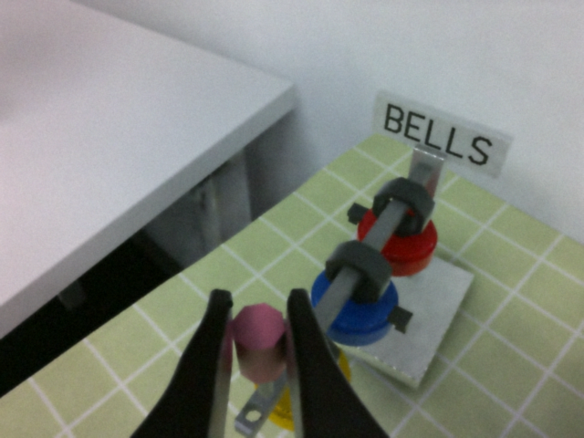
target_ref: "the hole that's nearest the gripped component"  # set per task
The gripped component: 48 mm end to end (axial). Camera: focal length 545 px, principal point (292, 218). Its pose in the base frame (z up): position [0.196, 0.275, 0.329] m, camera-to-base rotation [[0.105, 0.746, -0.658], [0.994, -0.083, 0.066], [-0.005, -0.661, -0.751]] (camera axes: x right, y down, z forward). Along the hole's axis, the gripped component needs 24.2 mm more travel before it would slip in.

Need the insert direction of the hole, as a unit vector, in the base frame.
[0.00, 0.00, -1.00]

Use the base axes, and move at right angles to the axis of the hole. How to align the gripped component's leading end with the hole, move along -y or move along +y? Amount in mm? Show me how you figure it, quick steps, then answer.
Move right ≈ -5.7 mm, along [-0.05, 1.00, 0.00]
Move to the far side ≈ 4.7 mm, along [-1.00, -0.05, 0.00]
y: -5.7 × 1.0 + 4.7 × -0.05 = -5.9 mm
Answer: -y, 5.9 mm

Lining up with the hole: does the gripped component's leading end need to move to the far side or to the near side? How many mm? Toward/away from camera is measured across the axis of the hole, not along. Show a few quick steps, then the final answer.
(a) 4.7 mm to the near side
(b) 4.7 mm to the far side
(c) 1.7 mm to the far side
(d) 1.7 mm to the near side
Leading end at (266, 395), hole at (252, 412)
Gap along the axis ≈ 24.2 mm
Pushed straight in, it lands at (268, 421)
Its miss has a component of 11.8 px to the near side
Scale that way ≈ 2.53 px/mm
Offset = 11.8 / 2.53 = 4.7 mm
Answer: b

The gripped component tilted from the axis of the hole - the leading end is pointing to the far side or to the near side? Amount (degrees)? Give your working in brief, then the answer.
If it were straight, the gripped component would be seen about 24° from end-on
It's seen about 24° from end-on
Its top leans 24 - 24 = 0°
Answer: 0°

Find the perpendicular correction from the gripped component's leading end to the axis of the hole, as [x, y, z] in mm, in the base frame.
[-4.3, -6.0, 0.0]

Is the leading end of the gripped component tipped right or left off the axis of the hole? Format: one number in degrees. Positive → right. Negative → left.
0

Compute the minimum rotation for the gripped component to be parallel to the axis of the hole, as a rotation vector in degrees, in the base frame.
[0, 0, 0]

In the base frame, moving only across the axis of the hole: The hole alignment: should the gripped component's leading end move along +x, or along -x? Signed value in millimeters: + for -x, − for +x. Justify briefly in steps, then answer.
Move right ≈ -5.7 mm, along [-0.05, 1.00, 0.00]
Move to the far side ≈ 4.7 mm, along [-1.00, -0.05, 0.00]
x: -5.7 × -0.05 + 4.7 × -1.0 = -4.4 mm
Answer: 4.4

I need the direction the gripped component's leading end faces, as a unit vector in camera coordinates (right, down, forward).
[0.01, 0.66, 0.75]

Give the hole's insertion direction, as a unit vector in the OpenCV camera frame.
[0.01, 0.66, 0.75]

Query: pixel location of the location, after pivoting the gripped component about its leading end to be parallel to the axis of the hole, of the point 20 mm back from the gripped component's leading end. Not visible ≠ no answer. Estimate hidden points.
(264, 370)
